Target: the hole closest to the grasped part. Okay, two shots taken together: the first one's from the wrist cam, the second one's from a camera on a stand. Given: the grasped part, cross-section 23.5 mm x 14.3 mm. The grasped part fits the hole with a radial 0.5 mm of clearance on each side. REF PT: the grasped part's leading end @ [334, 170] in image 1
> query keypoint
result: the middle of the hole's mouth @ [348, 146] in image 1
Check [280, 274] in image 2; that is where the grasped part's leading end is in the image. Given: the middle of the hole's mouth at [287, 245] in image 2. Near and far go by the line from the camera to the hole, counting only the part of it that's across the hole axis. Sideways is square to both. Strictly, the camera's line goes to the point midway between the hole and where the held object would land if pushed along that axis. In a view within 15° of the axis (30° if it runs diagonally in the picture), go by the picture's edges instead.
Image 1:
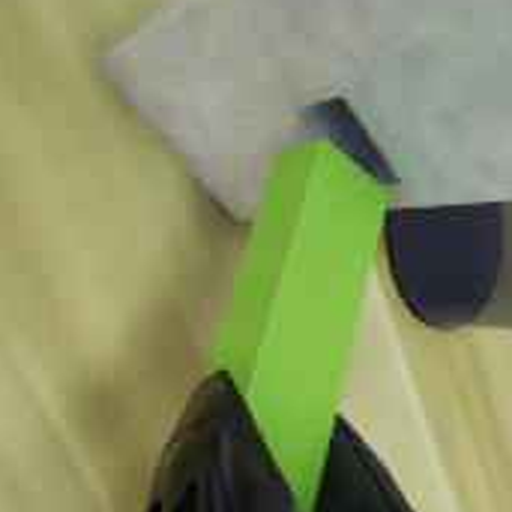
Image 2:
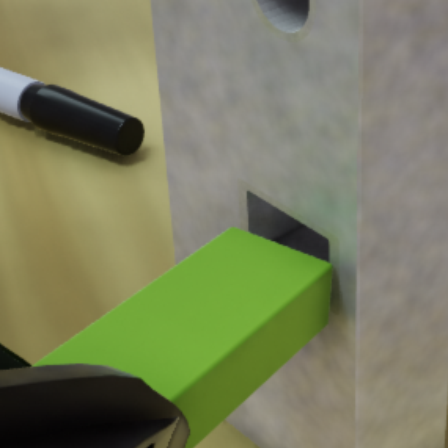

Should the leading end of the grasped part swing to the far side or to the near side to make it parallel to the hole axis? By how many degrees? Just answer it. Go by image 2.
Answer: near side, 15°

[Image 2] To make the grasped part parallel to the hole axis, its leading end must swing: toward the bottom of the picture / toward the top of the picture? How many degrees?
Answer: down, 8°
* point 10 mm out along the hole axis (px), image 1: [326, 178]
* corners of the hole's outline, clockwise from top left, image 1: [293, 109], [342, 96], [402, 183], [352, 189]
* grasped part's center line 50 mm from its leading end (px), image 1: [272, 392]
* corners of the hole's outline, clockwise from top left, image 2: [246, 189], [329, 239], [329, 303], [249, 251]
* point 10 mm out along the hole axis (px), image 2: [247, 266]
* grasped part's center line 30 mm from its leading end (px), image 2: [185, 350]
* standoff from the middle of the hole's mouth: 4.1 mm
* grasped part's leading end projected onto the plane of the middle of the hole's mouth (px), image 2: [296, 265]
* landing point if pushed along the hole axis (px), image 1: [343, 157]

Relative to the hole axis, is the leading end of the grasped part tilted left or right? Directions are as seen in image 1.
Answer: left

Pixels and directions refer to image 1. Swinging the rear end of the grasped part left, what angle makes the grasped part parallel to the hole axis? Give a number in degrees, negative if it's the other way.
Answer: 17

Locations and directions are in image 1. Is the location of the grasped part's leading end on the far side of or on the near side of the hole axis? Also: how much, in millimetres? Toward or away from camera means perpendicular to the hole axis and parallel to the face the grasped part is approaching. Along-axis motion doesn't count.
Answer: far side, 4.4 mm

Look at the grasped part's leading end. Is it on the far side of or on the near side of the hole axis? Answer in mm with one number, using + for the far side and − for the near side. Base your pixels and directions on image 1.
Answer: 4.4

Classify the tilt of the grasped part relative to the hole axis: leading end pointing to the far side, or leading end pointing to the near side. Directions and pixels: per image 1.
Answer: near side

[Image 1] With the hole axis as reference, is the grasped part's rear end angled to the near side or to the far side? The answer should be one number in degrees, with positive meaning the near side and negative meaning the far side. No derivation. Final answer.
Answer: -5
